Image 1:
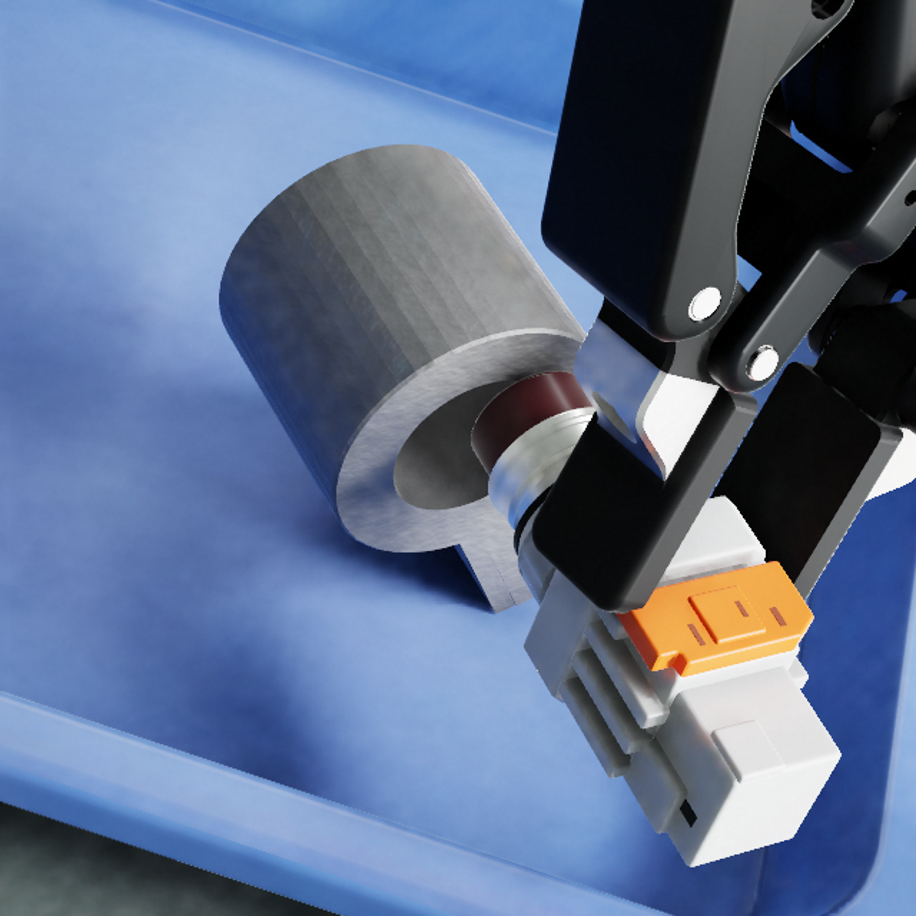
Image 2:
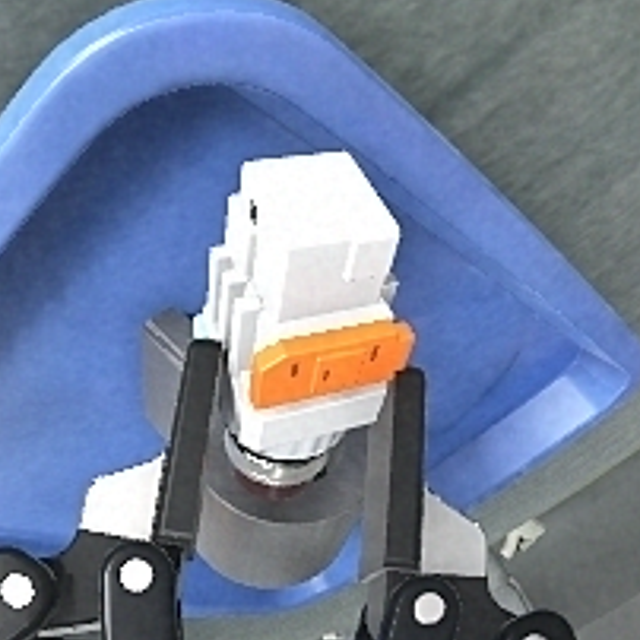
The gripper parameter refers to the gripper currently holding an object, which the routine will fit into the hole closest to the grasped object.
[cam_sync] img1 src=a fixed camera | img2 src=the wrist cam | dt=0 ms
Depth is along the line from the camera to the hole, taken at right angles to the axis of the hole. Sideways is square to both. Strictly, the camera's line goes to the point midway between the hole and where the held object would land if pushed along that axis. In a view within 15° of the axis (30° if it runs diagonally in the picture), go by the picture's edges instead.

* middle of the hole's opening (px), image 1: (474, 446)
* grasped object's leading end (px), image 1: (526, 412)
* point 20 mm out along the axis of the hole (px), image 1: (531, 534)
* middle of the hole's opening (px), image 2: (287, 433)
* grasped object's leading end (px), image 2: (273, 463)
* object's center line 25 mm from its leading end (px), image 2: (285, 403)
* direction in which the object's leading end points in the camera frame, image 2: [-0.13, 0.71, 0.69]
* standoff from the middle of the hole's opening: 1.7 mm
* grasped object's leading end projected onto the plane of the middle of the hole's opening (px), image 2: (272, 466)
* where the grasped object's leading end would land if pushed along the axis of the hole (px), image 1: (521, 405)
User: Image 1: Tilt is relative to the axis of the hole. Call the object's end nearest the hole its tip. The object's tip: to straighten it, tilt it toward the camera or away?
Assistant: Away, by 2°.
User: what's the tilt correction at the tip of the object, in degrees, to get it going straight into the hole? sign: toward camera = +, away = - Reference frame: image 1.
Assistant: -2°
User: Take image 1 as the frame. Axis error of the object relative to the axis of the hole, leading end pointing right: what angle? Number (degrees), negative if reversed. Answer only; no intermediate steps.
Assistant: 1
